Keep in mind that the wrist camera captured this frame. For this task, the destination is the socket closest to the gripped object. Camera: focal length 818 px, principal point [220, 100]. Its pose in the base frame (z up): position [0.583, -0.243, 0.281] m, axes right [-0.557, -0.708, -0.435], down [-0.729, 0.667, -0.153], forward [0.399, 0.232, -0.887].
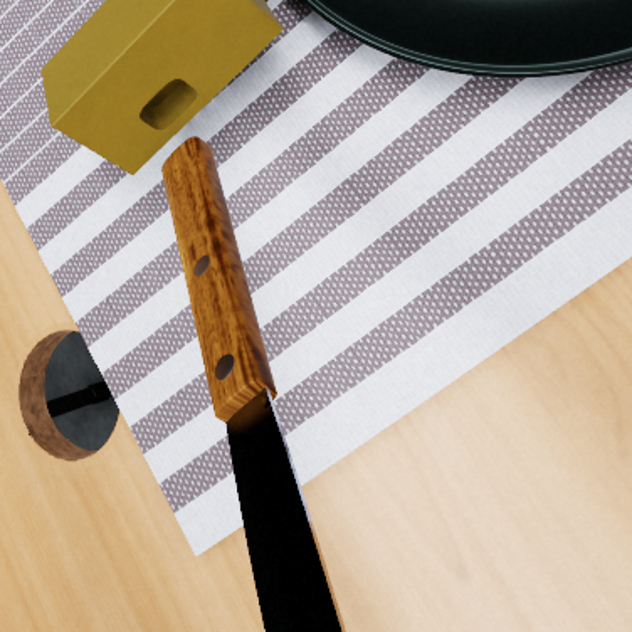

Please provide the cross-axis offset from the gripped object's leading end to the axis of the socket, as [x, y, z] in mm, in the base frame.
[2.9, -3.6, 4.9]

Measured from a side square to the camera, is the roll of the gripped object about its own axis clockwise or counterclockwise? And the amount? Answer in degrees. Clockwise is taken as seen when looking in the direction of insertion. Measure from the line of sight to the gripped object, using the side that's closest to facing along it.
Counterclockwise, 35°

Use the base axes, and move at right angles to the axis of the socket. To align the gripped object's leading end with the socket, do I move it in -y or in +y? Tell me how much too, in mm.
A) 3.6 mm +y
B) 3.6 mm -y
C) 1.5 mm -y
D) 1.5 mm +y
B

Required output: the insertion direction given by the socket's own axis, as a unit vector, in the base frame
[0.86, 0.00, -0.51]

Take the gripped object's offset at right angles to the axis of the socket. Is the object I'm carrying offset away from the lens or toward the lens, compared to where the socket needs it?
It's offset away from the lens.

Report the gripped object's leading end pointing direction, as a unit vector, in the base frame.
[0.79, 0.00, -0.61]

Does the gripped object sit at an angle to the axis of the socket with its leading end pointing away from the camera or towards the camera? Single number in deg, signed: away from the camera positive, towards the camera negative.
6

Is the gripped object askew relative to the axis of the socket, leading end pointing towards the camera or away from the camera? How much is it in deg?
Away, 6°
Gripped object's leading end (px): [185, 154]
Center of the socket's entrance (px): [168, 104]
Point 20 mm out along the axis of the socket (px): [181, 140]
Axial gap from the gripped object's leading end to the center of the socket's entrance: 18.6 mm
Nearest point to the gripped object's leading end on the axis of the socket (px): [180, 138]
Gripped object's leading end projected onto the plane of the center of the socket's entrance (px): [172, 120]
